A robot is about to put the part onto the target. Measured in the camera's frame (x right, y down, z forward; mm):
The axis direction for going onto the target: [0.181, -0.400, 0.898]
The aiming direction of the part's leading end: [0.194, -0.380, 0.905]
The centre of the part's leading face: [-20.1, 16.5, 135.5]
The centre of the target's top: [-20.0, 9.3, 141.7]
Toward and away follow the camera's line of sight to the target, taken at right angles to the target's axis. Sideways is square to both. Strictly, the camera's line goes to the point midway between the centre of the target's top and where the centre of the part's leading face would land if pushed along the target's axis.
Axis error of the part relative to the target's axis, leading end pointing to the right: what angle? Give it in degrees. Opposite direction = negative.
1

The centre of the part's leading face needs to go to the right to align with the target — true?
no

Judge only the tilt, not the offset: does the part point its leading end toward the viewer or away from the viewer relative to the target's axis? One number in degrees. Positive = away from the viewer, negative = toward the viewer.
1

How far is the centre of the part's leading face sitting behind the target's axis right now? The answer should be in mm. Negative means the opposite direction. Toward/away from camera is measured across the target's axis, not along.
2.7
